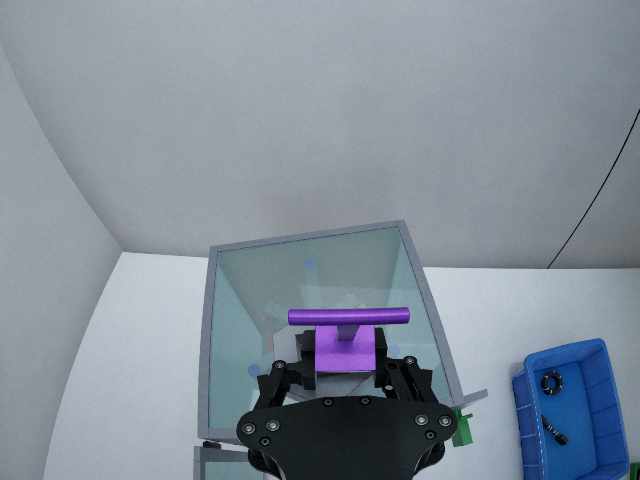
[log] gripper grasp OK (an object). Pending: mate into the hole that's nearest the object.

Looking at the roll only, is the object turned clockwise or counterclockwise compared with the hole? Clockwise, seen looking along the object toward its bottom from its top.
Clockwise

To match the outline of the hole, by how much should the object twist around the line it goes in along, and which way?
Anticlockwise, 9.3°.

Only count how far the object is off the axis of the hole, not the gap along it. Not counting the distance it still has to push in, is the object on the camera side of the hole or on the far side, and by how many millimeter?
On the camera side, 2.1 mm.

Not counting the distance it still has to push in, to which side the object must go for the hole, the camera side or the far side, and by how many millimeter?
To the far side, 2.1 mm.

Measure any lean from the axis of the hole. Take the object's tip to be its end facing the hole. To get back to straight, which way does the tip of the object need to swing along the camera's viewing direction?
Toward the camera

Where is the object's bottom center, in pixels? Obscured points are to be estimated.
(343, 347)

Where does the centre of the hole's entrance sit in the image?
(322, 353)

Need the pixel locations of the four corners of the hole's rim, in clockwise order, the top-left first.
(294, 334), (342, 327), (351, 372), (300, 380)

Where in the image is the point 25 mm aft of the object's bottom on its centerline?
(344, 343)

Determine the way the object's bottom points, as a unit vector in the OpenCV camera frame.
[0.05, 0.43, 0.90]

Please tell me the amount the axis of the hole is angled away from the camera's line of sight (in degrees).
19.0

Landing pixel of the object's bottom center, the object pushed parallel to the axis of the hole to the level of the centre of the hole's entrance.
(343, 353)

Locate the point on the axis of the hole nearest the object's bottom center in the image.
(320, 347)

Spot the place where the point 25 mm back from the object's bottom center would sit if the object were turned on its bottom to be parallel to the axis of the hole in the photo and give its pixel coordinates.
(343, 332)
